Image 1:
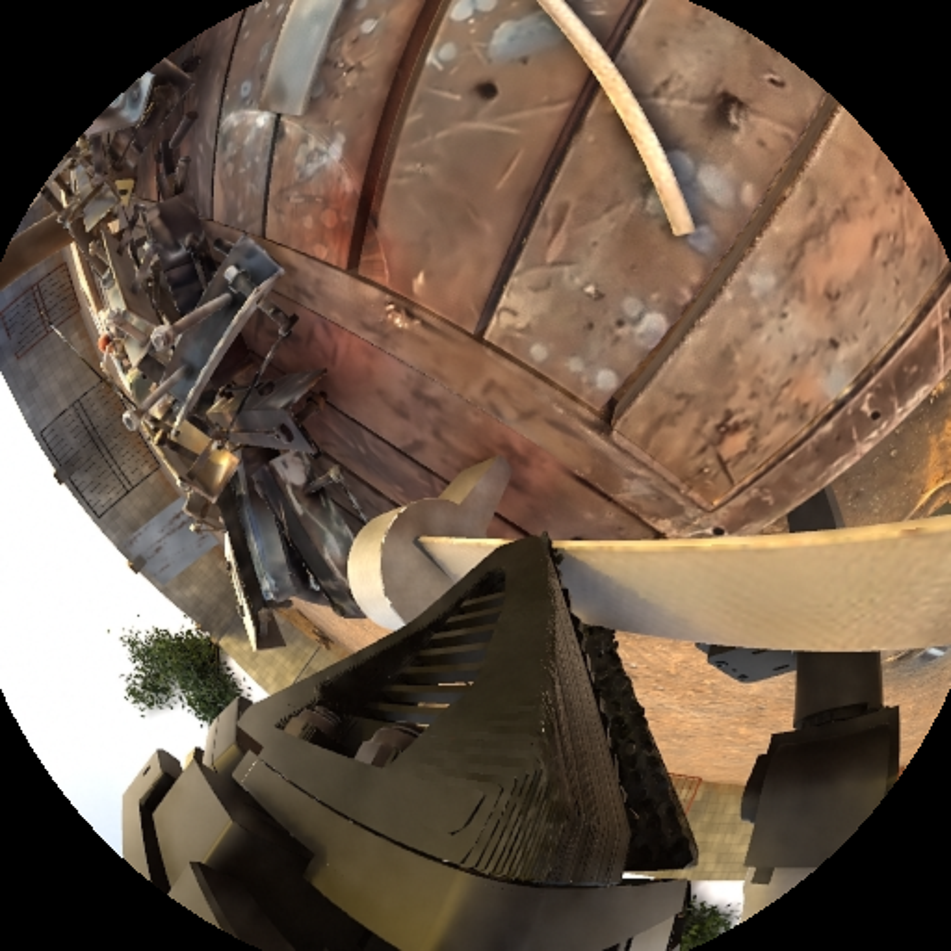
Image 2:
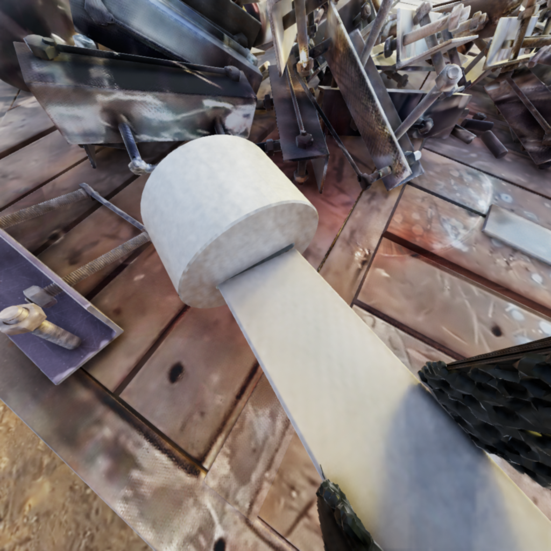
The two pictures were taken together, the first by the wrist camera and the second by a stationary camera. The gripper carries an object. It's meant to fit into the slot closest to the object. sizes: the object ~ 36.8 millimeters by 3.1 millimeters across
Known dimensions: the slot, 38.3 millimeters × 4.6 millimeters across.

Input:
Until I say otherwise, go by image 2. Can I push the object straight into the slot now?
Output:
Not yet. Tilt the object's back end 11° away from the camera, pivoting on its leading end. Turn it 5° counterclockwise, as seen from its back end. Move the object 1 mm away from the camera. Then slide it straight in.

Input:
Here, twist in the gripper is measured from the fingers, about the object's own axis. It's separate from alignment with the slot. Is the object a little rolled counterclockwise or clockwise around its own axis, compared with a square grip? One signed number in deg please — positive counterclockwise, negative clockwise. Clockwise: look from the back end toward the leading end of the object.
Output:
1
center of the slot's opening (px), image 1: [443, 566]
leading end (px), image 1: [444, 567]
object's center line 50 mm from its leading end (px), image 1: [521, 580]
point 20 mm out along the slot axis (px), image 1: [473, 563]
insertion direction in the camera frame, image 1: [-0.65, 0.27, 0.71]
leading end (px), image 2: [259, 266]
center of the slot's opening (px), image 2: [257, 265]
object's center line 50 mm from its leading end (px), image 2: [344, 382]
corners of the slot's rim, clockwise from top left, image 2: [214, 286], [295, 241], [293, 247], [217, 290]
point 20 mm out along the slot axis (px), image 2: [284, 304]
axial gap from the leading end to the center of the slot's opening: 1 mm
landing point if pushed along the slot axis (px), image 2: [257, 264]
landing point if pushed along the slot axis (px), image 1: [443, 567]

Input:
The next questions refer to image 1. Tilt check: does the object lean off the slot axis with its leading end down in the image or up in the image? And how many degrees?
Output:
up, 9°

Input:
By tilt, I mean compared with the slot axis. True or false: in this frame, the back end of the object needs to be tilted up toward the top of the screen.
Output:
True
